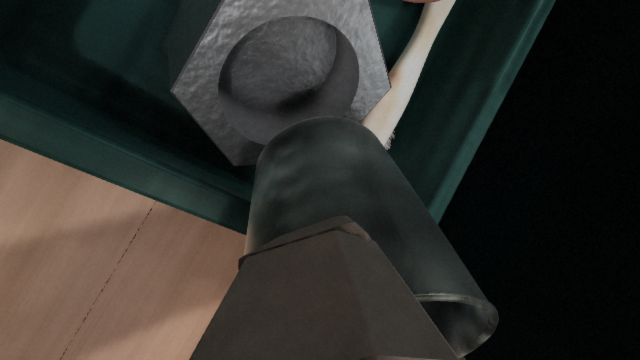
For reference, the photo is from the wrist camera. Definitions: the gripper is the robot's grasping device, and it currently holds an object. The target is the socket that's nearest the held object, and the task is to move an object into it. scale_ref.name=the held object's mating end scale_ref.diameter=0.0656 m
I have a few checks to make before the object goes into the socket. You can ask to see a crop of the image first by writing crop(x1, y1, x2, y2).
crop(70, 0, 410, 340)
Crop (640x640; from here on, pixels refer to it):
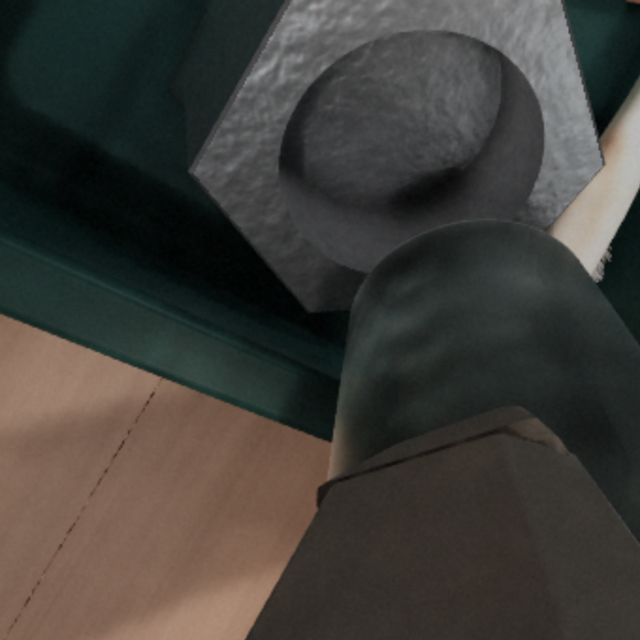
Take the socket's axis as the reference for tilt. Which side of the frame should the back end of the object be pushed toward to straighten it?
Right
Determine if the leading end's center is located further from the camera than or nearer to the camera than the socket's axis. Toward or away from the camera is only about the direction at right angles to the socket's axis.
further
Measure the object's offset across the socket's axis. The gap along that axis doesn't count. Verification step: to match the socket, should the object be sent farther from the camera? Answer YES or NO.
NO
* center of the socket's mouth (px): [417, 169]
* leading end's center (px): [469, 311]
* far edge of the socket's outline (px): [458, 262]
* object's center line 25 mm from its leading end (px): [489, 395]
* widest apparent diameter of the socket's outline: 274 px
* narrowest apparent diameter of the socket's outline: 236 px
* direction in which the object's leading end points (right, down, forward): [-0.17, -0.73, 0.66]
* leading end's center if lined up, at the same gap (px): [454, 251]
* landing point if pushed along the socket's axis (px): [433, 228]
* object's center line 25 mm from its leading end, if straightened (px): [504, 391]
